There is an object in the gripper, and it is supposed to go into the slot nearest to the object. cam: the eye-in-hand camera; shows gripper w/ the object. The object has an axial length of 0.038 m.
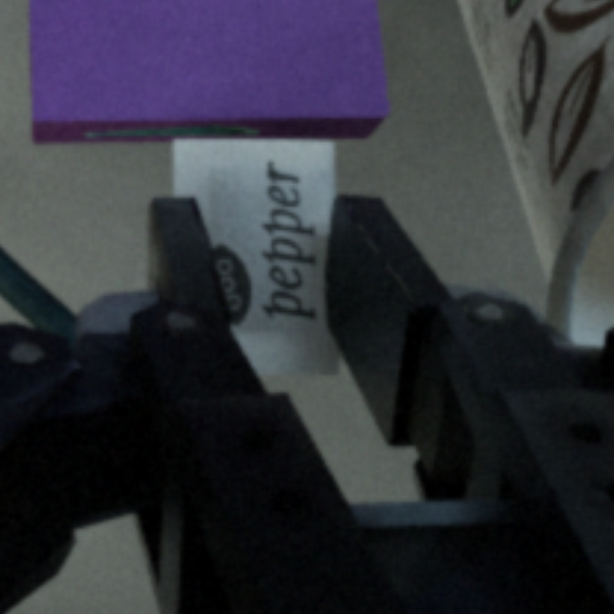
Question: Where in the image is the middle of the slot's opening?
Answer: (168, 131)

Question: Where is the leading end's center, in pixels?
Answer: (254, 139)

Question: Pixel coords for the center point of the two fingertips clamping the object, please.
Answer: (259, 256)

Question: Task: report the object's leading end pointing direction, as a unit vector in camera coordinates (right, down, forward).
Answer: [0.00, -0.99, 0.14]

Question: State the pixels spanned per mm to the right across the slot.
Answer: 5.7

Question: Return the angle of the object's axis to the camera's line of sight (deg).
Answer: 78°

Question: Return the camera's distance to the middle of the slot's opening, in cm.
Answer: 19.7 cm

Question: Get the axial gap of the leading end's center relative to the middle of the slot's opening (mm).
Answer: 6.4 mm

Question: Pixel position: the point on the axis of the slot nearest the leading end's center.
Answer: (170, 165)

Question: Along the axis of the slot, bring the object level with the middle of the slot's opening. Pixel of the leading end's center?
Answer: (251, 103)

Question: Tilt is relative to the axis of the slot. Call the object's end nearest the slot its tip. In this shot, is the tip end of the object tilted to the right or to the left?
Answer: It's tilted to the right.

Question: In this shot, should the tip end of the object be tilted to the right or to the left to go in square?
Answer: It should be tilted to the left.

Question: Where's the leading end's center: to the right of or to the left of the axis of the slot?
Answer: Right

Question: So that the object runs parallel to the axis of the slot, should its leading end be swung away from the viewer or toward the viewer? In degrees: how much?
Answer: Away, 6°

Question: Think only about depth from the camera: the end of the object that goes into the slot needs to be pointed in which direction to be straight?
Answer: Away from the camera

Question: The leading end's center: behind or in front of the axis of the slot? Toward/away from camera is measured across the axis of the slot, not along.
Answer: In front

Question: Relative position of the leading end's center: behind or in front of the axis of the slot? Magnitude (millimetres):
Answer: In front, 10.6 mm
